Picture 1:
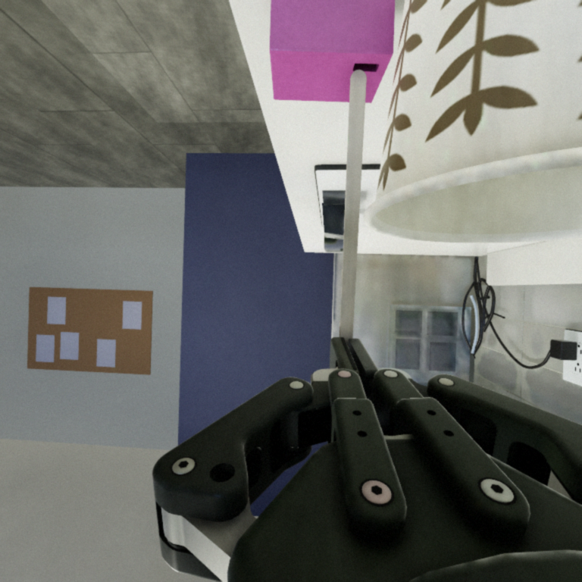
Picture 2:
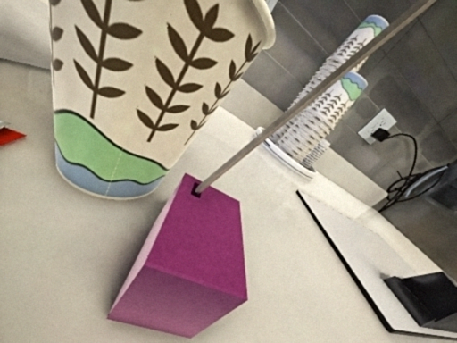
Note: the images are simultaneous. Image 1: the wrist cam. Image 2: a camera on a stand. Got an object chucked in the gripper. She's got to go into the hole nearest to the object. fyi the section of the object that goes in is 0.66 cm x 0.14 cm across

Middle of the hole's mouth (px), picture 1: (365, 67)
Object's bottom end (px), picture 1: (358, 70)
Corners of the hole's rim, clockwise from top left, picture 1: (354, 63), (379, 64), (376, 71), (352, 71)
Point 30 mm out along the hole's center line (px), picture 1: (363, 140)
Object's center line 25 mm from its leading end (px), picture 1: (355, 135)
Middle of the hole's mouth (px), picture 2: (197, 189)
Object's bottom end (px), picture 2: (196, 191)
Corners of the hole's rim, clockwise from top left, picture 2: (194, 181), (202, 186), (199, 198), (190, 194)
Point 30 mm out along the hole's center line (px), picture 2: (231, 140)
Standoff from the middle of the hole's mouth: 1.3 mm
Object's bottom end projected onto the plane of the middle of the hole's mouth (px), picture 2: (195, 193)
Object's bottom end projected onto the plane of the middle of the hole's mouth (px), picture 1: (358, 66)
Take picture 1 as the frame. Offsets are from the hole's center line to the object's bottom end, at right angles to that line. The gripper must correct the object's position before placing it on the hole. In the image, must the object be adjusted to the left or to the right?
To the right
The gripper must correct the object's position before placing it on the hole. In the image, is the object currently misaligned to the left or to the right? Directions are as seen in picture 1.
To the left
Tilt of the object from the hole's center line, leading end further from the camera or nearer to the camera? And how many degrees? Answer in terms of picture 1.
14 degrees nearer
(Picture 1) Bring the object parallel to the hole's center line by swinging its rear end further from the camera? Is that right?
No
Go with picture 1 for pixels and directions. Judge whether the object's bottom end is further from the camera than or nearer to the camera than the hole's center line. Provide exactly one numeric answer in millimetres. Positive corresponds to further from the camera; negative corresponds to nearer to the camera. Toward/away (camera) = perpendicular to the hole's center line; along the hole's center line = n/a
-0.9
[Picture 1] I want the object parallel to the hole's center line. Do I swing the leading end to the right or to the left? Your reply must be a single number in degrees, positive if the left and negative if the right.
+1
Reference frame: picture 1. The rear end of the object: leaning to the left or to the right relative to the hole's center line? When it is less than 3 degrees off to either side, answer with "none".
none
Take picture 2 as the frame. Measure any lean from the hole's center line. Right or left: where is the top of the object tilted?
right
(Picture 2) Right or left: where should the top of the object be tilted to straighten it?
left
